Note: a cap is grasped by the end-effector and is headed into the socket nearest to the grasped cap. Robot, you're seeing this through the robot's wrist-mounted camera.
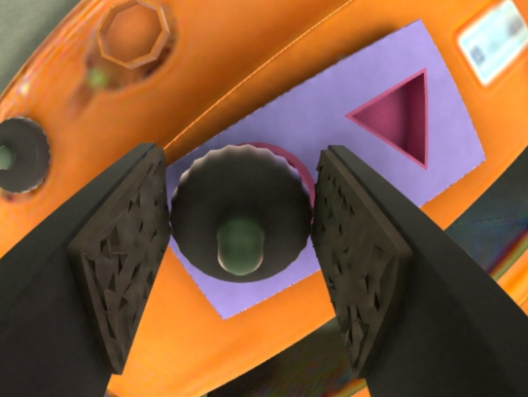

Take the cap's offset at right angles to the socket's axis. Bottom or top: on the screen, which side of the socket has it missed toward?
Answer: top
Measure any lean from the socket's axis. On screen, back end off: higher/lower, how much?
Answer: Lower, 11.3°
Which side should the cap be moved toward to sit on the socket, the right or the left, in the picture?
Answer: right
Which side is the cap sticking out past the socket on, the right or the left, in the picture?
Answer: left
